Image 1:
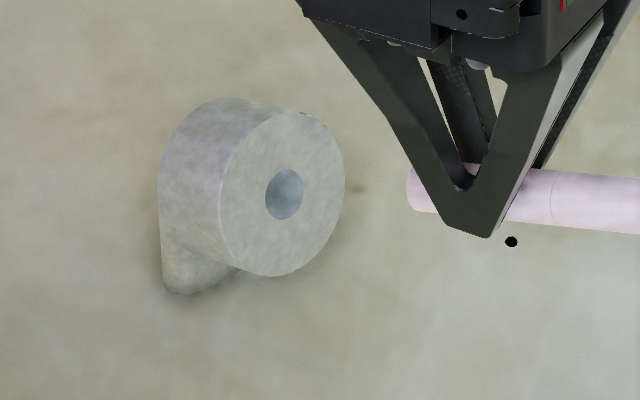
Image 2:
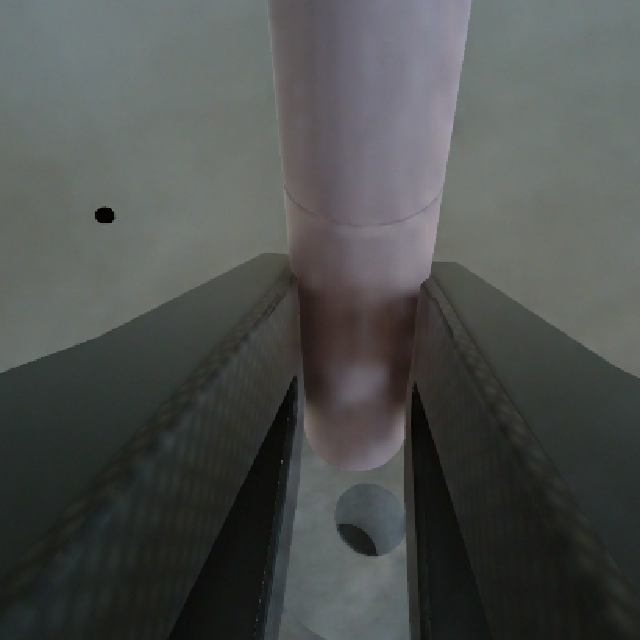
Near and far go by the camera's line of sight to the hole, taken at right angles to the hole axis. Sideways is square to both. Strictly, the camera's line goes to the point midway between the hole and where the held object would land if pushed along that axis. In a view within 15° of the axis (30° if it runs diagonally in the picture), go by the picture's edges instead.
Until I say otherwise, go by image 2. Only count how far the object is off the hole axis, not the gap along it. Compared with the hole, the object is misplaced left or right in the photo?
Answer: Left
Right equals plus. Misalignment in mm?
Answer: -9 mm
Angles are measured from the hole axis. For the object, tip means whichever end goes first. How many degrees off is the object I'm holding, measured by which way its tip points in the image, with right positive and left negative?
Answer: 11°
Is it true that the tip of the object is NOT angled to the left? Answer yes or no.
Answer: yes
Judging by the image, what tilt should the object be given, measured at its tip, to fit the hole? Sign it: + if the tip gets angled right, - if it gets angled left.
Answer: -11°
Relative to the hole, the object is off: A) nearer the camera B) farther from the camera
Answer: A
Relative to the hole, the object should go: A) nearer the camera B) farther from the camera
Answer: B
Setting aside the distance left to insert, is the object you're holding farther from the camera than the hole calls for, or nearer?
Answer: Nearer
